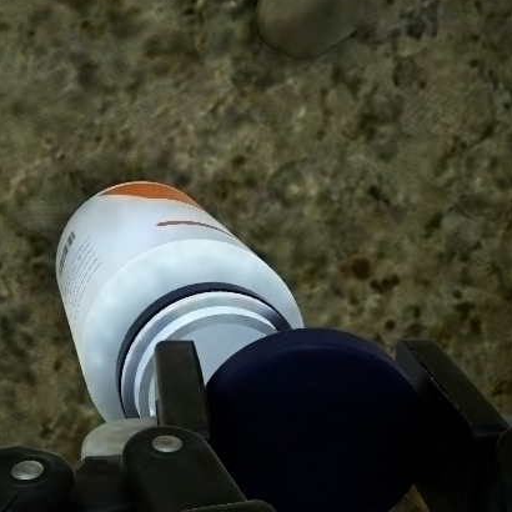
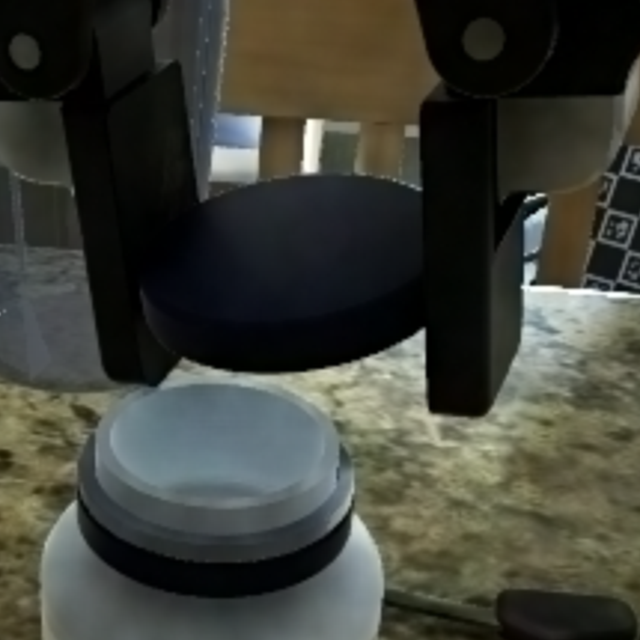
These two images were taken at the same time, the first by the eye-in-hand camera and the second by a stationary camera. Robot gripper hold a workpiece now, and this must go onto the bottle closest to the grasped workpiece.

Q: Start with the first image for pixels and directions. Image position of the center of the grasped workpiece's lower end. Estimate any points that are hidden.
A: [304, 427]
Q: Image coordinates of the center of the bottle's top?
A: [221, 394]
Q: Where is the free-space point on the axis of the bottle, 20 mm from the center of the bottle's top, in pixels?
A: [250, 440]
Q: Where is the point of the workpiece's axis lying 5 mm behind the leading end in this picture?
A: [310, 444]
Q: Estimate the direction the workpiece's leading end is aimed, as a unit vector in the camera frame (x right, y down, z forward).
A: [0.00, -0.34, 0.94]
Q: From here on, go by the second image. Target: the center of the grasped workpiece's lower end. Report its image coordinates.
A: [298, 287]
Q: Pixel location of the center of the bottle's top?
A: [217, 436]
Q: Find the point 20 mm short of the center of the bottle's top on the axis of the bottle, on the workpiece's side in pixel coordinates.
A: [223, 302]
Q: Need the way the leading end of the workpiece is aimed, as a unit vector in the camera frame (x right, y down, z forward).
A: [0.18, 0.78, 0.60]
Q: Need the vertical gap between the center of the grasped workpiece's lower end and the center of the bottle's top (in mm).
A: 23 mm
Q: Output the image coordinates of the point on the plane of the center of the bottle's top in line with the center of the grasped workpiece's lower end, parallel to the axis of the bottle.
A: [285, 441]
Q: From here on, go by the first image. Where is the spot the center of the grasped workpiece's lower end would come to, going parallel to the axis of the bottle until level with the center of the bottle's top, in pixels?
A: [265, 376]
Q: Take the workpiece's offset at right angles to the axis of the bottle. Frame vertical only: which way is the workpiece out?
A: Toward the top
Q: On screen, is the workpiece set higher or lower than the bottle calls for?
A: higher
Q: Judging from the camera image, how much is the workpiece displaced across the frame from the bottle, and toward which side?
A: 9 mm toward the right
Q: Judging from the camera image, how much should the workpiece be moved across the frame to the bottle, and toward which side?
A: 9 mm toward the left
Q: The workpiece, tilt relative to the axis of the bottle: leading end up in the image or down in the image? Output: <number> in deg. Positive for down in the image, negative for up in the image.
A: -8
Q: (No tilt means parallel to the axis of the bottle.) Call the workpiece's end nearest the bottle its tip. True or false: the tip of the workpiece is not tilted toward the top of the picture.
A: False
